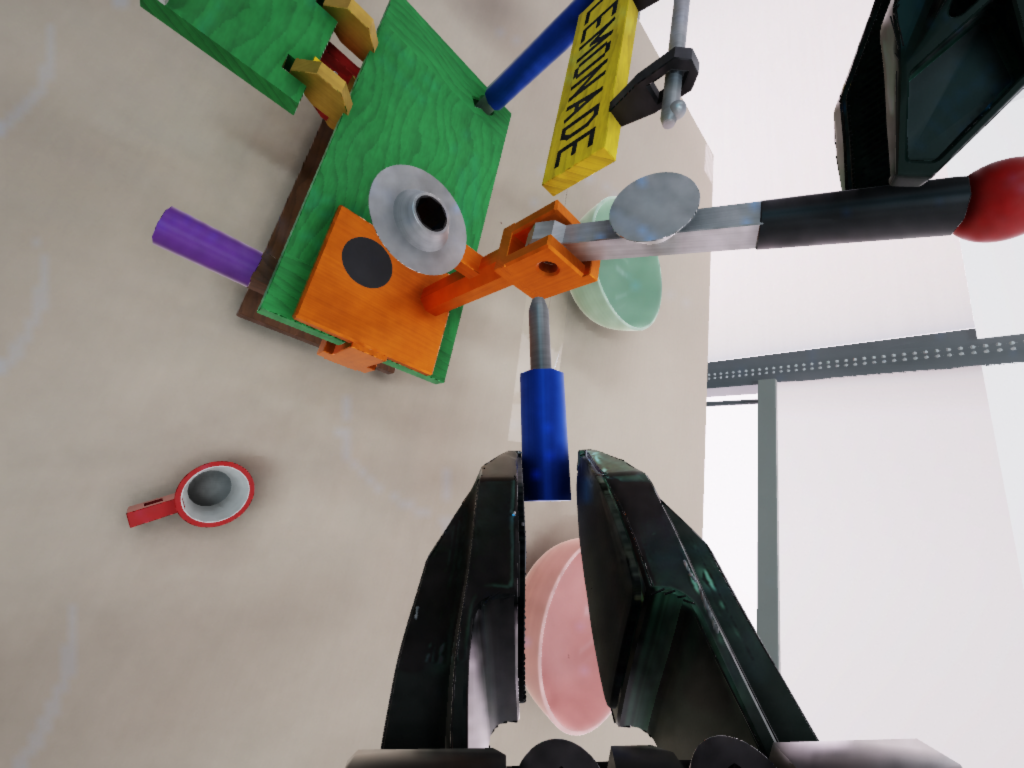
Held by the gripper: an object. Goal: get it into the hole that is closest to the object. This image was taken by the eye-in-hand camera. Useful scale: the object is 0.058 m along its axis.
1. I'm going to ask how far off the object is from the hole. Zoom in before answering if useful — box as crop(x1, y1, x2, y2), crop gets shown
crop(430, 190, 650, 410)
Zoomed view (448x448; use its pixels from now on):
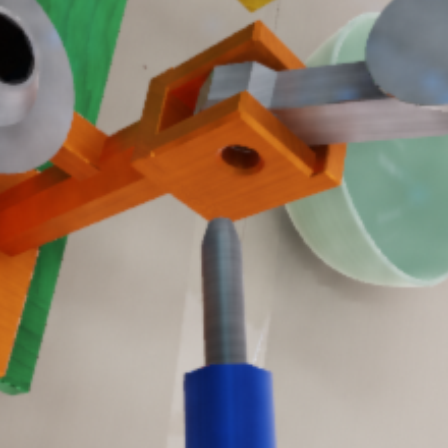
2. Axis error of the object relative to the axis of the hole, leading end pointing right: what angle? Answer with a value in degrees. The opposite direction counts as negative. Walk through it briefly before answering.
Leading end at (220, 222)
30 mm back along its center line: (228, 416)
If it were straight, that would be at (181, 413)
The difference has a component of 46.4 px right
At about 7.31 px/mm, that's 46.4 / 7.31 = 6.3 mm
Its rear end leans asin(6.3 / 30) = 12° that way, so its leading end points left
Answer: -12
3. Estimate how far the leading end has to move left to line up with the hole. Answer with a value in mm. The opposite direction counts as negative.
-1.1
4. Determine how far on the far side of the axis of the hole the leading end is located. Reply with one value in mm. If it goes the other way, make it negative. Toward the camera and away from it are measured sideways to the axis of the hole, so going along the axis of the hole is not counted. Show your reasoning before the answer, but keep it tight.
Leading end at (220, 222), hole at (239, 160)
Gap along the axis ≈ 16.5 mm
Pushed straight in, it lands at (239, 128)
Its miss has a component of 30.9 px towards the camera
Scale that way ≈ 3.77 px/mm
Offset = 30.9 / 3.77 = 8.2 mm
Answer: -8.2
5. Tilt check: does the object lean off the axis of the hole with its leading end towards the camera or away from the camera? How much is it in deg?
Away, 1 degree
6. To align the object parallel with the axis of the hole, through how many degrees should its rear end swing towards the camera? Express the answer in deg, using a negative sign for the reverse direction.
-1
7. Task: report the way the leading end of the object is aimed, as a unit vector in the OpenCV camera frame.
[-0.02, -0.95, 0.31]
